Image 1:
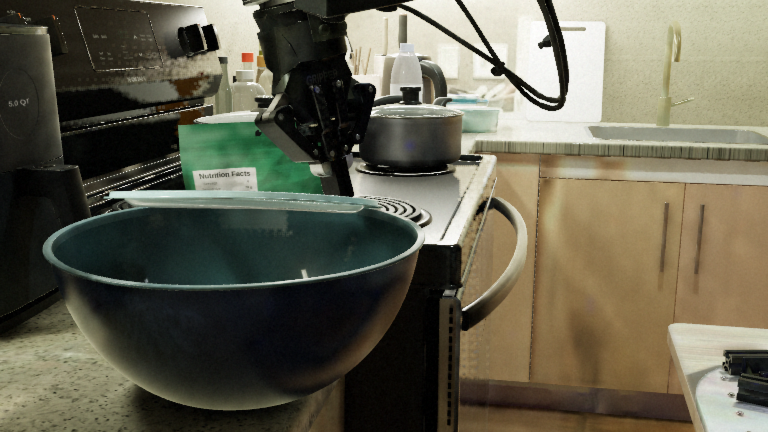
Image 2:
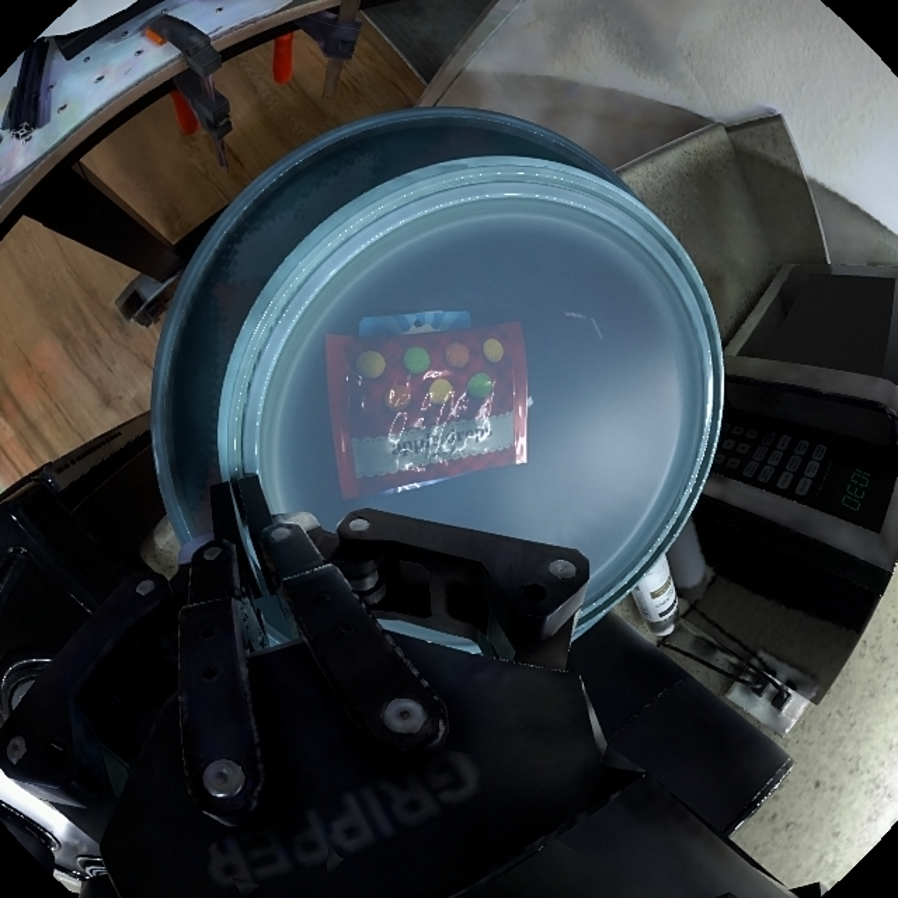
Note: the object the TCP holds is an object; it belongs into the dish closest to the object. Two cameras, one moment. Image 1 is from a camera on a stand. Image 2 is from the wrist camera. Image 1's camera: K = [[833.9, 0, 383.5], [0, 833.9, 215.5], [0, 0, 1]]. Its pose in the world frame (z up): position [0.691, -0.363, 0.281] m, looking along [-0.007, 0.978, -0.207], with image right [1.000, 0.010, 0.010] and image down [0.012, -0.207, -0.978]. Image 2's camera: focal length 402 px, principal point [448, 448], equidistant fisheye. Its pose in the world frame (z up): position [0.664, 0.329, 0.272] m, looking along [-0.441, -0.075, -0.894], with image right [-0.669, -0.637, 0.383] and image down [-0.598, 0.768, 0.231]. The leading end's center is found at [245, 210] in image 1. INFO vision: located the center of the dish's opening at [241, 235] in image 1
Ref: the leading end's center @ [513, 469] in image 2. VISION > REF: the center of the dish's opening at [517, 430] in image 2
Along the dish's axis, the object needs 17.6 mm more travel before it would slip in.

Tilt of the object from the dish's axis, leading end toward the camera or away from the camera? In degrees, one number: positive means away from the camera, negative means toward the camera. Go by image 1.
-11
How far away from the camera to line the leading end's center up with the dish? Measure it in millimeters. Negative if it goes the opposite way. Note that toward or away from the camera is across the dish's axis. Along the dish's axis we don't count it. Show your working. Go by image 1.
Image 1: leading end at [245, 210], dish at [241, 235]
Image 2: leading end at [513, 469], dish at [517, 430]
Let g be the gap along the axis, d the offset away from image 1's camera, and s the offset to the right in image 1
s ≈ 3.8 mm
In image 1 it looks 20.9 mm out along the axis: 0.97 g + 0.23 d = 20.9
In image 2 it looks 15.1 mm across the axis (down is positive): 0.98 d - 0.21 s = 15.1
Solving: g = 17.7 mm, d = 16.2 mm
Final answer: -16.2
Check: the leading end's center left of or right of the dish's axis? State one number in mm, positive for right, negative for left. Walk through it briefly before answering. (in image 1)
Leading end at [245, 210], dish at [241, 235]
Gap along the axis ≈ 17.6 mm
Pushed straight in, it lands at [245, 231]
Its miss has a component of 4.7 px right
Scale that way ≈ 1.24 px/mm
Offset = 4.7 / 1.24 = 3.8 mm
Final answer: 3.8
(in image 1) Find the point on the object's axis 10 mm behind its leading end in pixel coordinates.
[245, 198]
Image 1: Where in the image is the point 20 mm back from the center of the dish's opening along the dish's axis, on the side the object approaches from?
[240, 211]
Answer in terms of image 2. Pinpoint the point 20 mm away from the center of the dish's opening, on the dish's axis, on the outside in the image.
[543, 440]
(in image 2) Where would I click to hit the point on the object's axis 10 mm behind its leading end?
[523, 480]
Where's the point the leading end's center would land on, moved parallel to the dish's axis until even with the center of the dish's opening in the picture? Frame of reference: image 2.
[492, 458]
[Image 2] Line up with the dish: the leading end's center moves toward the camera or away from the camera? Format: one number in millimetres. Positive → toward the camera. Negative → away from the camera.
-6.0
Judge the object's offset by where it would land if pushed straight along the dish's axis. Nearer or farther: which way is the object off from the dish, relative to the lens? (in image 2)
Nearer
